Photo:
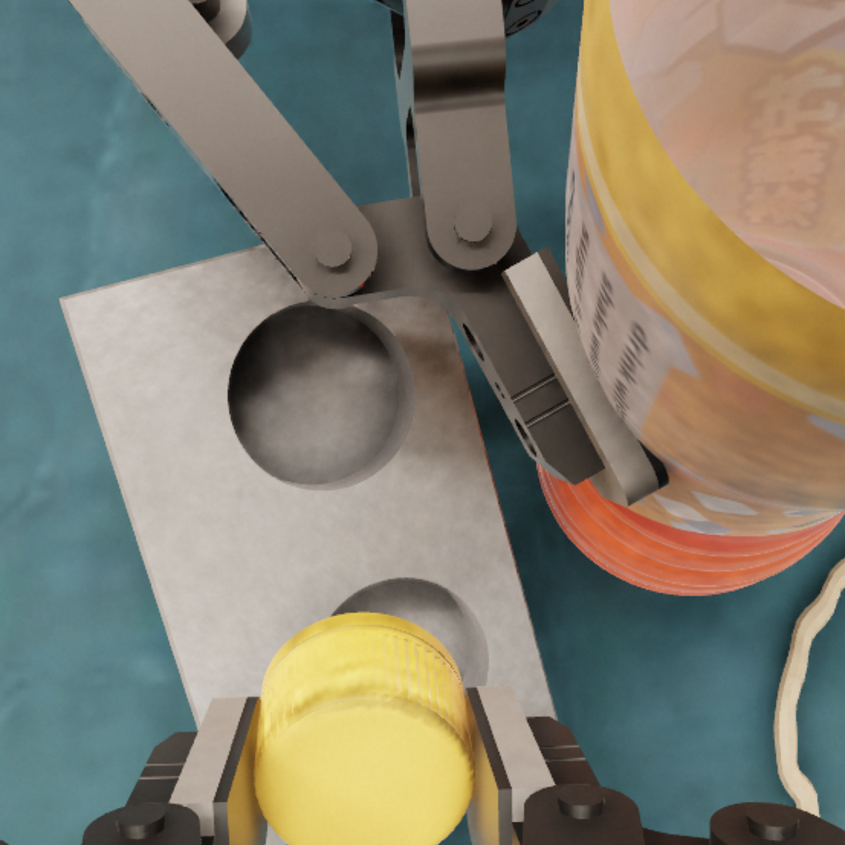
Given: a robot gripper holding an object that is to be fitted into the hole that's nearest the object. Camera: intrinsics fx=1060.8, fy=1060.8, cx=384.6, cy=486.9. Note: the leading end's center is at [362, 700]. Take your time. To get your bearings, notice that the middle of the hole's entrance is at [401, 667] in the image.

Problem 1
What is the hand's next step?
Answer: Swing the object's back end 9.8° to the right and 18.2° toward the top of the picture, pivoting on its leading end. Shift the object 13.5 mm to the right and 3.7 mm toward the bottom of the picture. Then slide it straight in.

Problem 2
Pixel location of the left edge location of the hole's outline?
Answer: [311, 673]

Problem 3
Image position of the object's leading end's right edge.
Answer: [462, 703]

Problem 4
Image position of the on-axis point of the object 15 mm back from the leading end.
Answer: [364, 763]

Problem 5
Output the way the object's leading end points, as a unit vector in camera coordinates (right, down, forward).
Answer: [-0.04, -0.40, 0.92]

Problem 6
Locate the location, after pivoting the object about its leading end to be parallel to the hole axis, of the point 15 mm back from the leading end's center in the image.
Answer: [384, 731]

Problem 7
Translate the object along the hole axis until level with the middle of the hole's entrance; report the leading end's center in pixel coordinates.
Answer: [328, 651]

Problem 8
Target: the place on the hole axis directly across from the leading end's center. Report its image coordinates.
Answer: [448, 718]
